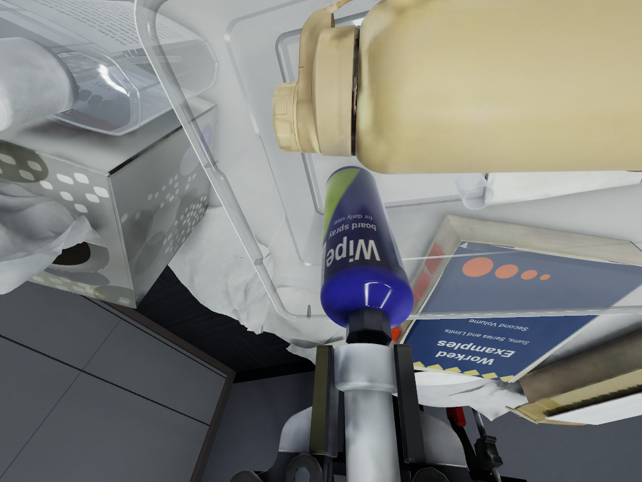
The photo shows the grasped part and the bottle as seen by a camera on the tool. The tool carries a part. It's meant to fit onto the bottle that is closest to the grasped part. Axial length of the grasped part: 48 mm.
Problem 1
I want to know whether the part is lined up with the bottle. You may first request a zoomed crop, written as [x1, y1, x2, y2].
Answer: [220, 212, 490, 482]
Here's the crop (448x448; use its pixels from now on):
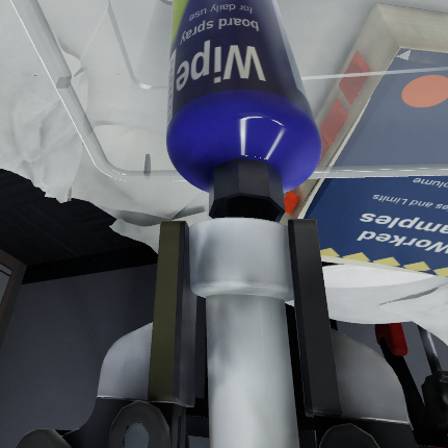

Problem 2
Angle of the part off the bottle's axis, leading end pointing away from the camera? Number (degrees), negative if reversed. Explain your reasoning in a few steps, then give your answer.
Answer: If it were straight, the part would be seen about 63° from end-on
It's seen about 76° from end-on
Its back end leans 76 - 63 = 13° away from the camera, so its leading end points toward the camera
Answer: -13

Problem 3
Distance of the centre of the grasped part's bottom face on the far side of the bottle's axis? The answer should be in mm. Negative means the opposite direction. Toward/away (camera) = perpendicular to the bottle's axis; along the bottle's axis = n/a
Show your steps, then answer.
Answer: Leading end at (240, 231), bottle at (246, 213)
Gap along the axis ≈ 9.7 mm
Pushed straight on, it lands at (239, 198)
Its miss has a component of 14.5 px toward the camera
Scale that way ≈ 1.82 px/mm
Offset = 14.5 / 1.82 = 8.0 mm
Answer: -8.0
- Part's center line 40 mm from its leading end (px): (246, 424)
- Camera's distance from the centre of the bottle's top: 14.3 cm
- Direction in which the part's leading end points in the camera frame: [0.06, -0.81, 0.59]
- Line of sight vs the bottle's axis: 61 degrees
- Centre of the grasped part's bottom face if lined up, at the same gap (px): (247, 245)
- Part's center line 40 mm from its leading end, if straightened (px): (244, 421)
